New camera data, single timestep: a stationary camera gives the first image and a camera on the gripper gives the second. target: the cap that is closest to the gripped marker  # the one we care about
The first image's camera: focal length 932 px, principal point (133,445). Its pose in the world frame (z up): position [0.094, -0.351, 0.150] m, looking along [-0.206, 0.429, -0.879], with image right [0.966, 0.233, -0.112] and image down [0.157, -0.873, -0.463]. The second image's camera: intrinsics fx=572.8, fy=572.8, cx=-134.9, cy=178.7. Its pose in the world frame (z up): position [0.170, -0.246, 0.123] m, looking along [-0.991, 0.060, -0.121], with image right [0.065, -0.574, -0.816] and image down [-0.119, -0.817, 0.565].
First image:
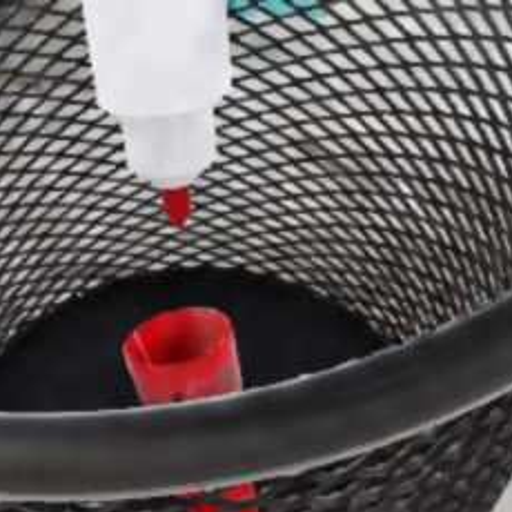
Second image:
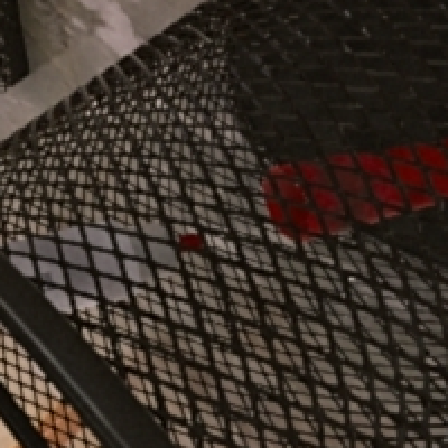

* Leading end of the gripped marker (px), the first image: (179,227)
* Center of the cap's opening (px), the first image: (176,336)
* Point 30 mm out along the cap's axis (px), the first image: (113,101)
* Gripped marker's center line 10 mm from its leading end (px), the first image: (169,140)
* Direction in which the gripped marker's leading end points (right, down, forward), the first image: [0.14, 0.77, 0.62]
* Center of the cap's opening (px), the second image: (284,205)
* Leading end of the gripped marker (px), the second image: (206,238)
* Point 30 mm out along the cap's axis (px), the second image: (112,242)
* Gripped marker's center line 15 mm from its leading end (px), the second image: (121,257)
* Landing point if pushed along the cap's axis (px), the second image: (303,217)
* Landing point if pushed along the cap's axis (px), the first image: (208,343)
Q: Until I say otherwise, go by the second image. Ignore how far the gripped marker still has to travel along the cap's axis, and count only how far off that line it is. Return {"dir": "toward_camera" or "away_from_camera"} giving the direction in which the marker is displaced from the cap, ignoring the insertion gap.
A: {"dir": "toward_camera"}
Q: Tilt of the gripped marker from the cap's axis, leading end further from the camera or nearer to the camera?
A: Further
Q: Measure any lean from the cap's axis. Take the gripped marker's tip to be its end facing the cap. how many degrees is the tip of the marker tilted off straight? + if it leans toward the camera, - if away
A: -7°
